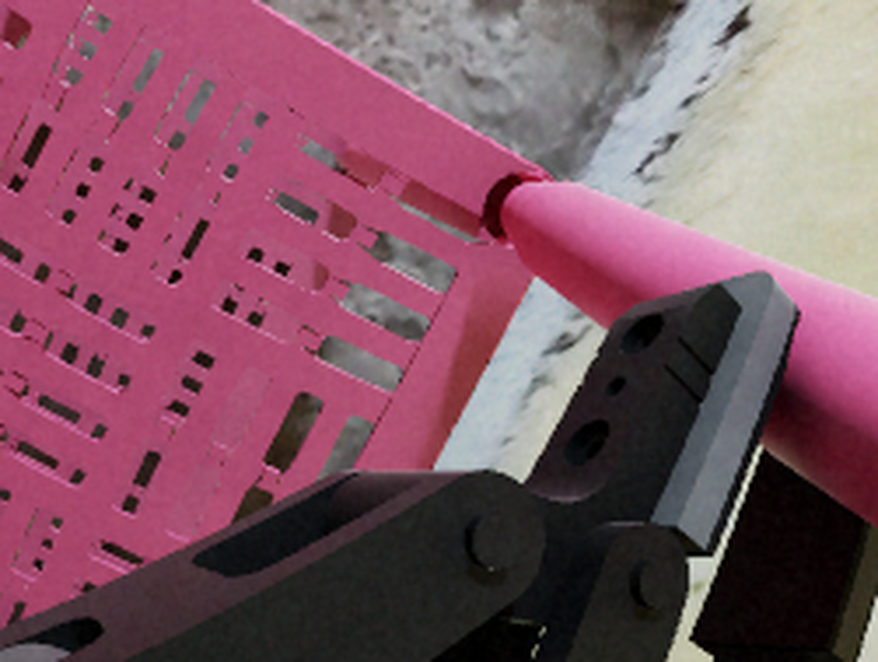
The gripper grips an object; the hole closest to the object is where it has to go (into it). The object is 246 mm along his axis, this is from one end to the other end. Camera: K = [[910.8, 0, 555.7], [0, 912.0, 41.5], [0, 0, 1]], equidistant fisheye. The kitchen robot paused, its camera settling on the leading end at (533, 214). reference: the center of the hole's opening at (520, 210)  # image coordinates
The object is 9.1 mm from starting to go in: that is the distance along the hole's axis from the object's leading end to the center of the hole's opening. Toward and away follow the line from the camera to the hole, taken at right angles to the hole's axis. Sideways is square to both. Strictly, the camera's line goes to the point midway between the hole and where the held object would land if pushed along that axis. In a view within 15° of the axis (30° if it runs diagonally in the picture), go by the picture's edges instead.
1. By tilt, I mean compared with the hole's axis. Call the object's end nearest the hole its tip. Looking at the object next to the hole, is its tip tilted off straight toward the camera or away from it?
Its tip is tilted off away from the camera.
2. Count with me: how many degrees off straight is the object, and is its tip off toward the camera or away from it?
2 degrees, away from the camera.
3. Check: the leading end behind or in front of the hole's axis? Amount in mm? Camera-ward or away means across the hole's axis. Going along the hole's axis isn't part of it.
behind, 0.6 mm
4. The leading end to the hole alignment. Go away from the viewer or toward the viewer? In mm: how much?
toward, 0.6 mm
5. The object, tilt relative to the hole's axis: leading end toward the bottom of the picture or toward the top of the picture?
up
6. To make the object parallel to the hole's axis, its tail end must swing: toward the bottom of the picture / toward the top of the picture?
up
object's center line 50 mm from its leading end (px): (599, 253)
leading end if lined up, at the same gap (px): (531, 214)
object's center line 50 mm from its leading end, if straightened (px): (613, 240)
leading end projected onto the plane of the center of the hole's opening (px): (522, 211)
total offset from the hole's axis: 0.6 mm
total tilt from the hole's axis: 5°
